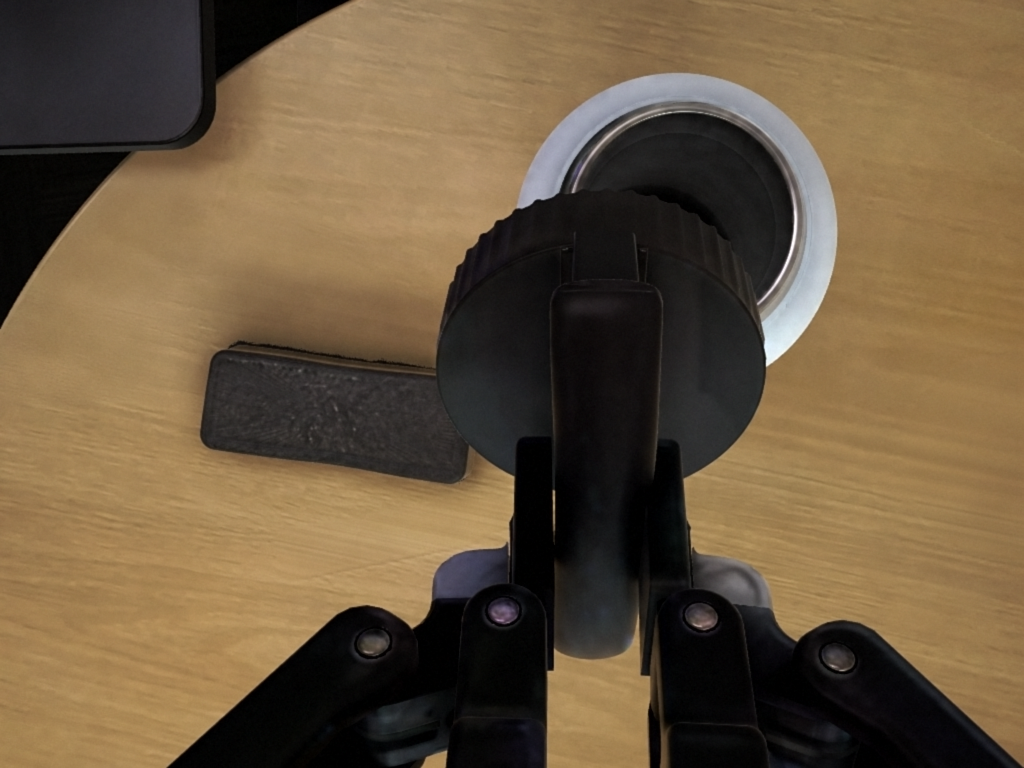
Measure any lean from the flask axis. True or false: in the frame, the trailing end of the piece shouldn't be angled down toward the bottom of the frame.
True

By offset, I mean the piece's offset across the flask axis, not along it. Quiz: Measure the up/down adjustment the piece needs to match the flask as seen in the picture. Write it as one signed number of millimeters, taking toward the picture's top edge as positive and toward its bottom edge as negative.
+25.6 mm

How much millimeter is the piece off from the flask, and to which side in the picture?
20.5 mm to the left

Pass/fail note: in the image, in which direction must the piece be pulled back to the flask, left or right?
Right
